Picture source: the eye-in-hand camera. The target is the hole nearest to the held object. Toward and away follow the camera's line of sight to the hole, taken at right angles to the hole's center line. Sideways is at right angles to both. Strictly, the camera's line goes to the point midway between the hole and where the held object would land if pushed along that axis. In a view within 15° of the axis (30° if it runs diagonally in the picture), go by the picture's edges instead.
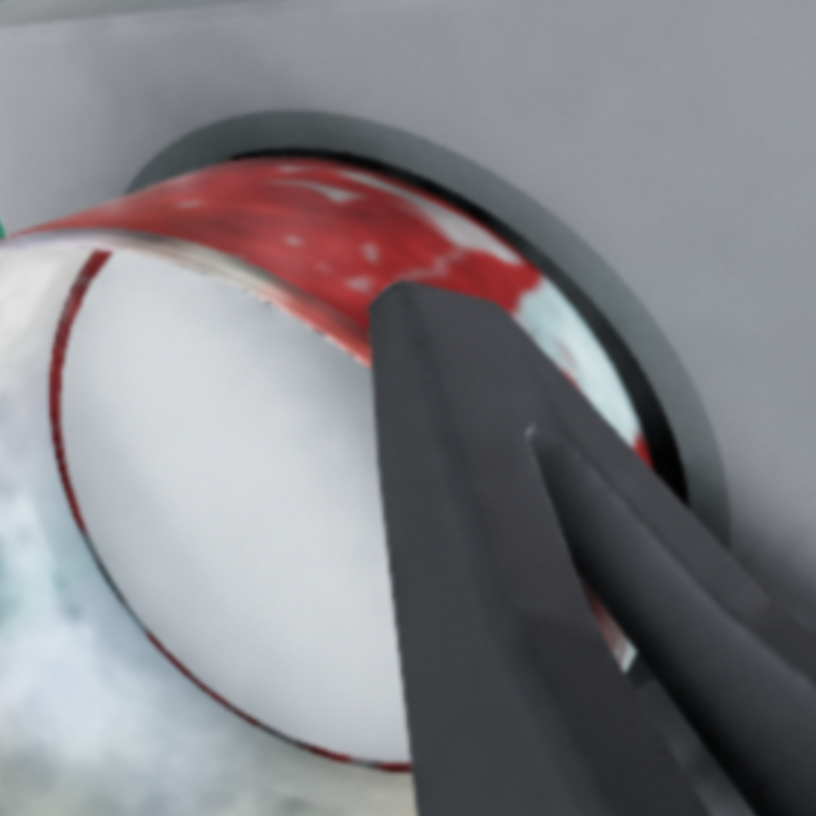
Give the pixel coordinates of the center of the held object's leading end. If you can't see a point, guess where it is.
(313, 494)
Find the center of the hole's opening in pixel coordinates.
(366, 450)
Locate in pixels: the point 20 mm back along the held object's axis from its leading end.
(229, 567)
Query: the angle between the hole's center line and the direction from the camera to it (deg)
50
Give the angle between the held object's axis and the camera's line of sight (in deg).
39
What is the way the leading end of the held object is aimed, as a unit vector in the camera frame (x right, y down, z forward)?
[0.52, -0.42, 0.74]
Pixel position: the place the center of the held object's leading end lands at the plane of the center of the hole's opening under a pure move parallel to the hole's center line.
(364, 439)
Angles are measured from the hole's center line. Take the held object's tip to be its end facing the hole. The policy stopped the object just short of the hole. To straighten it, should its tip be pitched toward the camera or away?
Its tip should be pitched toward the camera.
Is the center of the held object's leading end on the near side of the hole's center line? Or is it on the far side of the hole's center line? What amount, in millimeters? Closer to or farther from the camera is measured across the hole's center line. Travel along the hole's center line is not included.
1 mm to the near side
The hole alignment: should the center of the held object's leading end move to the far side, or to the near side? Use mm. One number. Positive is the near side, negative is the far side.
-1
